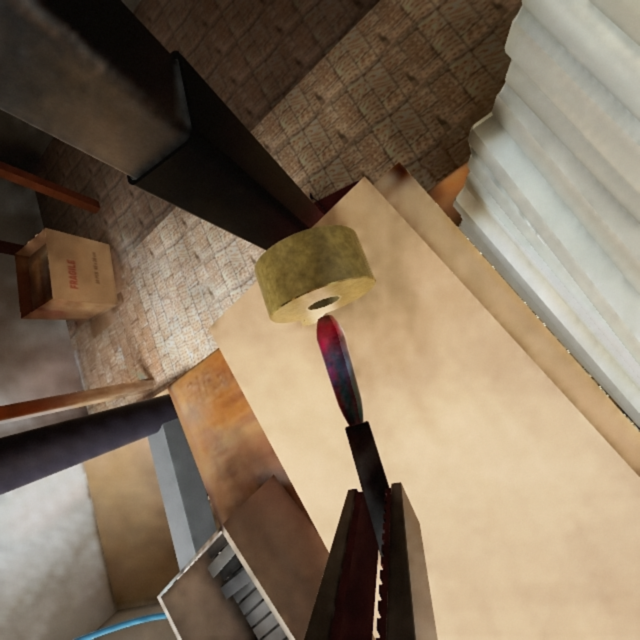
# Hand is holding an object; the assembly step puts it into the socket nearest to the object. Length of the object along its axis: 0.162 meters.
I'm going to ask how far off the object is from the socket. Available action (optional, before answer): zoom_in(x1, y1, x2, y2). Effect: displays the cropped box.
zoom_in(270, 250, 430, 410)
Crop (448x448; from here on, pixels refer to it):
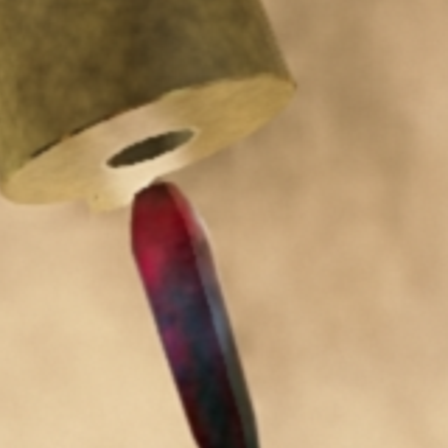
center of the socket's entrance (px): (150, 149)
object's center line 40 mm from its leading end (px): (209, 376)
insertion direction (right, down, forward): [-0.33, -0.93, 0.17]
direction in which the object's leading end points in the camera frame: [-0.26, -0.91, 0.33]
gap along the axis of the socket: 9 mm
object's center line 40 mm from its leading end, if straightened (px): (220, 371)
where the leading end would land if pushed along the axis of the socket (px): (141, 155)
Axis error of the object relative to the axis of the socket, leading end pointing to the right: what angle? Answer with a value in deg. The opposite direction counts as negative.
3
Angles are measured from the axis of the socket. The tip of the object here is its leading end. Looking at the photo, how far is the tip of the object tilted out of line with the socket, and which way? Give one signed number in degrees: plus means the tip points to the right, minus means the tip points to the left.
3°
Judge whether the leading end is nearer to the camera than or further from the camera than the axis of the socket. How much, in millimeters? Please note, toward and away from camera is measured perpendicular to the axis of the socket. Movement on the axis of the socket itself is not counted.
Hard to tell from this view: somewhere between 3 mm nearer and 9 mm further. I'd look again from closer, or from another side.
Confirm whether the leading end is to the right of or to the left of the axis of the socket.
left
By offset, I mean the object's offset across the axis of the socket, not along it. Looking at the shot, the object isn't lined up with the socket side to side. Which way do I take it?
Right
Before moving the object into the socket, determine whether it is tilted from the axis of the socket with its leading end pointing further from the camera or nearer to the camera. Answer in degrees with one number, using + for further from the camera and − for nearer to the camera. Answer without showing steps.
10
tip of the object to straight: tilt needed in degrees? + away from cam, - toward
-10°
